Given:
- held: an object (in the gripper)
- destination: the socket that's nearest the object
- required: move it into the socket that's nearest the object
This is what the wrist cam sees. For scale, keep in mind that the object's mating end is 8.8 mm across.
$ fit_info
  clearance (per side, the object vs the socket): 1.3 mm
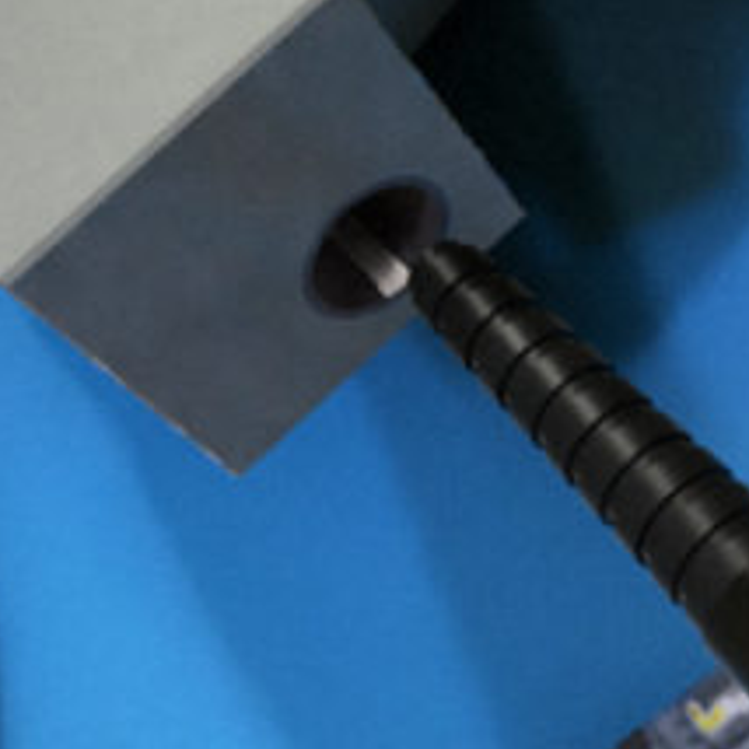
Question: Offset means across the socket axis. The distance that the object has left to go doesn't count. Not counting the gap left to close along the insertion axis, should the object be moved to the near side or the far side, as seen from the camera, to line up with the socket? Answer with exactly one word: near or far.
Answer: far
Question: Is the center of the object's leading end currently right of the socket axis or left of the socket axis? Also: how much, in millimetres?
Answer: right, 2.1 mm
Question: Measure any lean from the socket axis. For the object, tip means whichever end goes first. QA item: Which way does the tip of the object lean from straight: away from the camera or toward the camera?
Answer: The tip leans 4° toward the camera.
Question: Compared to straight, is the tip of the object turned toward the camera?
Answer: Yes
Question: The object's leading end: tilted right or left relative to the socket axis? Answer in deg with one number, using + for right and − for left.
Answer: -1
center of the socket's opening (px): (377, 248)
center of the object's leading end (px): (434, 266)
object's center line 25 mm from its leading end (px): (656, 488)
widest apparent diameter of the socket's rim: 153 px
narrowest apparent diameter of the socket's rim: 94 px
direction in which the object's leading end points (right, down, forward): [-0.68, -0.66, 0.33]
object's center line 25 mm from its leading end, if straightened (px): (645, 484)
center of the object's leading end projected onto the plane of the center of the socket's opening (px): (382, 213)
